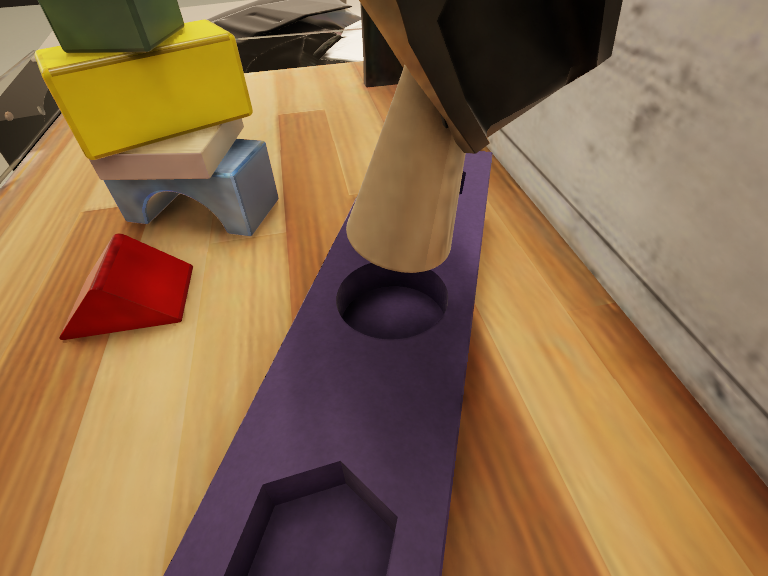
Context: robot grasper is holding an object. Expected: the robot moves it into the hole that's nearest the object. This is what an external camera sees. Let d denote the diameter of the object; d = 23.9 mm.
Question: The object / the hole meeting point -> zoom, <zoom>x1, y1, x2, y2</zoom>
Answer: <zoom>230, 30, 560, 360</zoom>
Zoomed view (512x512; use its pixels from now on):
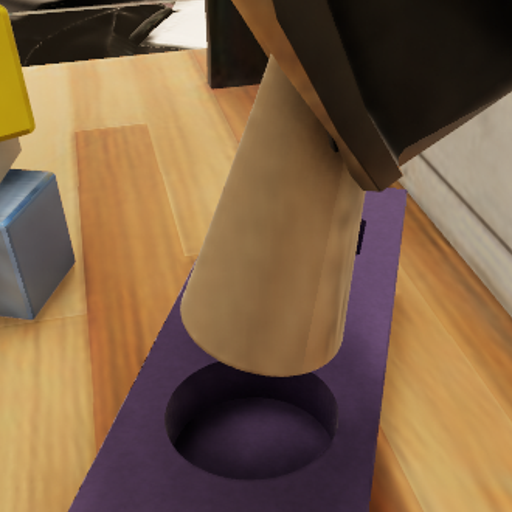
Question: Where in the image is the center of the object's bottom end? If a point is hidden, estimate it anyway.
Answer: (261, 322)
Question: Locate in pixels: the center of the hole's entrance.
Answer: (251, 412)
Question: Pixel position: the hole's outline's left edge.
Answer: (164, 414)
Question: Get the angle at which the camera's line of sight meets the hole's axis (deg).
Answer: 45°
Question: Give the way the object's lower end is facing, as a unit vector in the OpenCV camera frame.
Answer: [-0.18, 0.70, 0.70]
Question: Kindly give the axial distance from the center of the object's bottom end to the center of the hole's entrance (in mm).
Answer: 18.1 mm
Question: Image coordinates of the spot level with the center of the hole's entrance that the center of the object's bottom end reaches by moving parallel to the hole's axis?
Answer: (262, 410)
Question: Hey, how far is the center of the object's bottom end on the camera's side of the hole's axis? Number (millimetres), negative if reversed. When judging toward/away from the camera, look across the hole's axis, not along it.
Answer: -0.4
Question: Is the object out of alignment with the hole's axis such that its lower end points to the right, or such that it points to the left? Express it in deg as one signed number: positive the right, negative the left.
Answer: -12
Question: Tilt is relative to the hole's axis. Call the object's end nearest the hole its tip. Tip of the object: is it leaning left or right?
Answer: Left.
